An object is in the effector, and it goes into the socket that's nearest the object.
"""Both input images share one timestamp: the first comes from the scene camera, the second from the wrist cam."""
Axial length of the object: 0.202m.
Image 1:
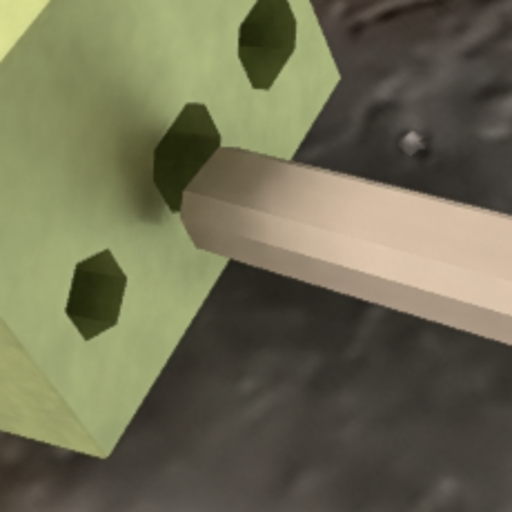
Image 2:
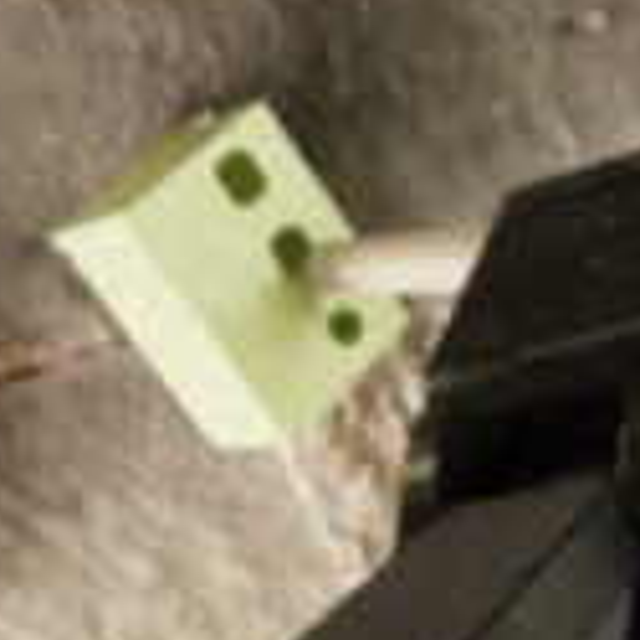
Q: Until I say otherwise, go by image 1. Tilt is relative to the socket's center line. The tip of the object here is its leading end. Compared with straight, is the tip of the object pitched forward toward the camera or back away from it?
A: The tip is pitched back away from the camera.
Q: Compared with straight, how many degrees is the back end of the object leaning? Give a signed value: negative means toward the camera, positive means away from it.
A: -3°
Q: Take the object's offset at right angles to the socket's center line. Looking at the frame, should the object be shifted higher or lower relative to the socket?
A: Higher
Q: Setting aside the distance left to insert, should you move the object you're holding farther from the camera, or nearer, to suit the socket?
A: Farther
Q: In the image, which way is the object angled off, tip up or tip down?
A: Tip up
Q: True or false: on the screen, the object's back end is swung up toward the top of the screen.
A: False
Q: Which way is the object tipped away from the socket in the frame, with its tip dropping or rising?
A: rising
